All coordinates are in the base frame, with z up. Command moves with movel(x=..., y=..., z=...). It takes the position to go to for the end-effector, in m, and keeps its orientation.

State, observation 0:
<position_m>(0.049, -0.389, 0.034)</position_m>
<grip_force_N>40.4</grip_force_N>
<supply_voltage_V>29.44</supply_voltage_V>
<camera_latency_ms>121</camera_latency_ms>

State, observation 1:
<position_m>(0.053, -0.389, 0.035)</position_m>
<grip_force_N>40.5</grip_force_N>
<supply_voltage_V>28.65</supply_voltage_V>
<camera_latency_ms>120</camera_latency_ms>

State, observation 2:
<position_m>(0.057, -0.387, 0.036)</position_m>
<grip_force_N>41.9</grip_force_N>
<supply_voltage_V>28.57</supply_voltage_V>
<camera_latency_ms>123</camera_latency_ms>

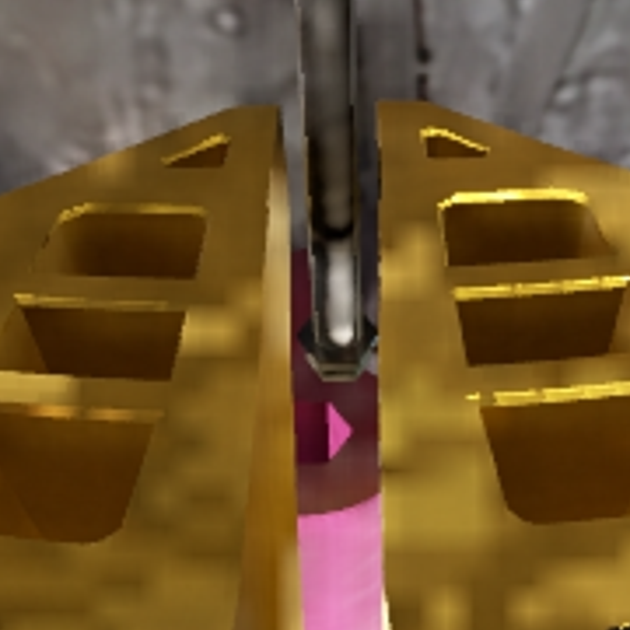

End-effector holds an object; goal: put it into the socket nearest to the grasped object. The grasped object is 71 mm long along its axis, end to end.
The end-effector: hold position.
movel(x=0.057, y=-0.387, z=0.036)

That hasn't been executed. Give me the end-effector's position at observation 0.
(0.049, -0.389, 0.034)

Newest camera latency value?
123 ms
